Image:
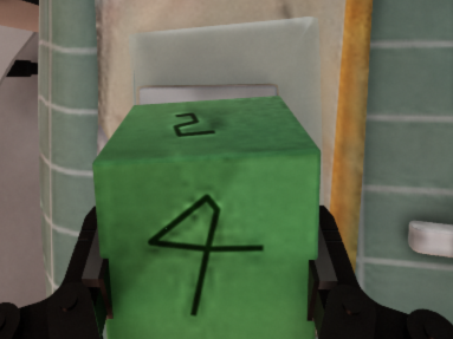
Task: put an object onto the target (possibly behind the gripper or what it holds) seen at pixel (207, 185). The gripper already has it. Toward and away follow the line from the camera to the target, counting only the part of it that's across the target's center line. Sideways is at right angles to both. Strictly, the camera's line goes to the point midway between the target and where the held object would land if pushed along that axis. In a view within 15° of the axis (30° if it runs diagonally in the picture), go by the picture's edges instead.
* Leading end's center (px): [207, 173]
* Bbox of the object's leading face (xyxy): [131, 95, 280, 244]
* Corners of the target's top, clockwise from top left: [130, 79], [284, 75], [291, 303], [135, 287]
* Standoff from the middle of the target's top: 15 mm
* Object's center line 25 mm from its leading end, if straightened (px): [197, 188]
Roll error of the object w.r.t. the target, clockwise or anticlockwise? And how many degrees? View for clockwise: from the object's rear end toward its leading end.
1° clockwise
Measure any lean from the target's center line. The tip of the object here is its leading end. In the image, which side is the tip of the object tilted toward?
Left
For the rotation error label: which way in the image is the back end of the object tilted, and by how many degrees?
Right, 13°
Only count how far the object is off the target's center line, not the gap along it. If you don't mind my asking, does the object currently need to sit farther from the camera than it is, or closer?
farther
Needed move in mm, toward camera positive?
-10 mm
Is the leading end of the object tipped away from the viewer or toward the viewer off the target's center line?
Toward
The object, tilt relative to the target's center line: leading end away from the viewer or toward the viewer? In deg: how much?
5° toward
